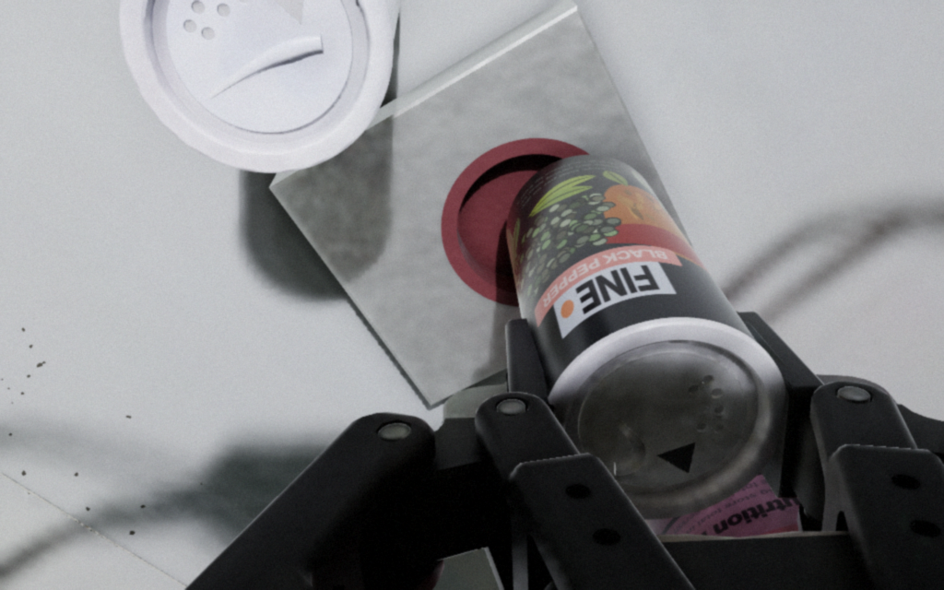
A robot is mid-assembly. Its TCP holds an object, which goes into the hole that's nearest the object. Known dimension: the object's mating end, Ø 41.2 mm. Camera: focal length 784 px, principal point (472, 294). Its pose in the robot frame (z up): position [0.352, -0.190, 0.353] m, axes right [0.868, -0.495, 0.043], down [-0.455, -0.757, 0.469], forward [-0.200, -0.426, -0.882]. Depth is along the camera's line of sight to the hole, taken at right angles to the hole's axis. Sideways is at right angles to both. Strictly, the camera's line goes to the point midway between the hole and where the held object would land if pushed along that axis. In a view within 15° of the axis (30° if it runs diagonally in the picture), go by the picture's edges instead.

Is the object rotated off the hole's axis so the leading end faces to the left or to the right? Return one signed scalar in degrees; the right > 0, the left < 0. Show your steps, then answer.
Leading end at (582, 228)
50 mm back along its center line: (620, 321)
If it were straight, that would be at (621, 320)
The difference has a component of 1.5 px to the left
At about 4.76 px/mm, that's 1.5 / 4.76 = 0.3 mm
Its rear end leans asin(0.3 / 50) = 0° that way
So: 0

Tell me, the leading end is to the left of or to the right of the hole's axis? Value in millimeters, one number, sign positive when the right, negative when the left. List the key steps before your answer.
Leading end at (582, 228), hole at (532, 227)
Gap along the axis ≈ 6.6 mm
Pushed straight in, it lands at (578, 219)
Its miss has a component of 46.4 px to the right
Scale that way ≈ 3.64 px/mm
Offset = 46.4 / 3.64 = 12.7 mm
So: 12.7

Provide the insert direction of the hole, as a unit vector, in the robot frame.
[0.00, 0.00, -1.00]

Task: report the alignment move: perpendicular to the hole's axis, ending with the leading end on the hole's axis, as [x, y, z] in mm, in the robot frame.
[-12.2, 4.4, 0.0]

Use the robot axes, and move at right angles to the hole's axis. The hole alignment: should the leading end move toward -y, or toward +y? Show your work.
Move to the right ≈ -12.7 mm, along [0.99, -0.16, 0.00]
Move further from the camera ≈ -2.4 mm, along [-0.16, -0.99, 0.00]
y: -12.7 × -0.16 + -2.4 × -0.99 = 4.4 mm
So: +y

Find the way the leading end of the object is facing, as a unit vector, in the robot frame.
[0.01, 0.00, -1.00]

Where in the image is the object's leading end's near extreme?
(559, 159)

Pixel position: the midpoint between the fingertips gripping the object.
(629, 353)

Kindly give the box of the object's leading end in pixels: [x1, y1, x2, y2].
[506, 154, 659, 295]

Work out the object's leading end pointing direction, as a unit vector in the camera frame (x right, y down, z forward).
[-0.04, -0.47, 0.88]

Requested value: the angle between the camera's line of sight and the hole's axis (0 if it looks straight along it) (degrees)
24 degrees
